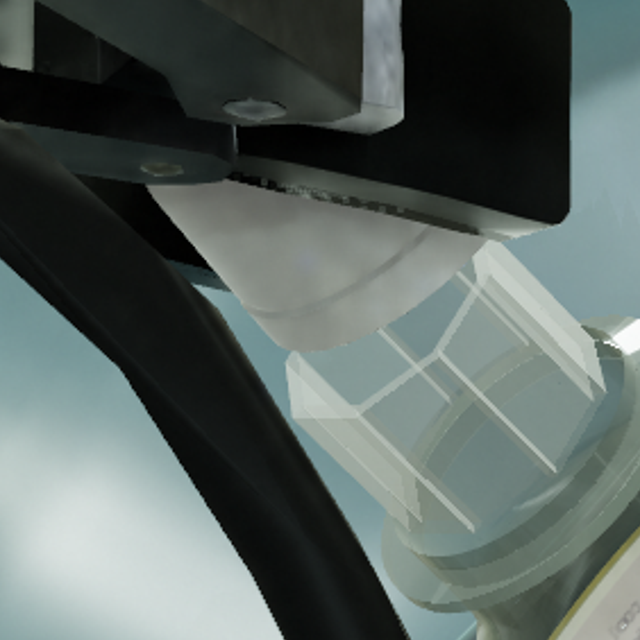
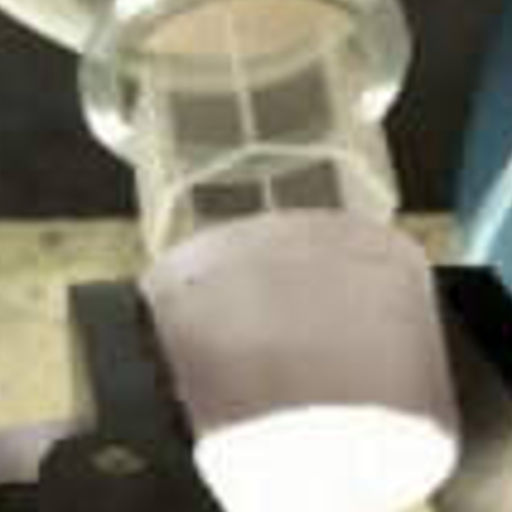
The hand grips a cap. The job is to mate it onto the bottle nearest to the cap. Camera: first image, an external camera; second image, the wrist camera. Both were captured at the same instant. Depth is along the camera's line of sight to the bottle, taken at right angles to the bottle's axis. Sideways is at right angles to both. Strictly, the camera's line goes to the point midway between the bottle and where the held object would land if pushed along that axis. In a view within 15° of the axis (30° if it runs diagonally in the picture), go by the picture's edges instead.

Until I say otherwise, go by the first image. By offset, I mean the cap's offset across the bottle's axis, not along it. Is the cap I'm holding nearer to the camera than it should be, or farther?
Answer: It's farther than it should be.
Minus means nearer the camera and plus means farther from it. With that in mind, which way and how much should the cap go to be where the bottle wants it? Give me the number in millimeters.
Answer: -6.3 mm
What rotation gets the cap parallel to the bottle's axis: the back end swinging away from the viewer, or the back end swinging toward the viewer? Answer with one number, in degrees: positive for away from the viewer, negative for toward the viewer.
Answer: -3
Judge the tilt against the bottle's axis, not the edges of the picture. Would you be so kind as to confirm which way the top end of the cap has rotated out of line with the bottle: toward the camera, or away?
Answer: Away
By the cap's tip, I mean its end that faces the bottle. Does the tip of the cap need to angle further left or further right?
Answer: Further right
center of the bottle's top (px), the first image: (385, 318)
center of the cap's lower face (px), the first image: (398, 235)
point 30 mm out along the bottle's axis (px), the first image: (164, 94)
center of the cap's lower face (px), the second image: (278, 295)
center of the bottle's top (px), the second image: (269, 226)
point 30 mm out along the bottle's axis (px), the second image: (318, 501)
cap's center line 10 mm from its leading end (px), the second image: (292, 384)
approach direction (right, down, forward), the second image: [-0.03, -0.82, 0.57]
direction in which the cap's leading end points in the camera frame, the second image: [-0.04, -0.86, 0.51]
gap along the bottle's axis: 1.9 mm
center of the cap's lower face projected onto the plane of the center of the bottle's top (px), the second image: (275, 280)
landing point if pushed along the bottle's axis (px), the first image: (411, 249)
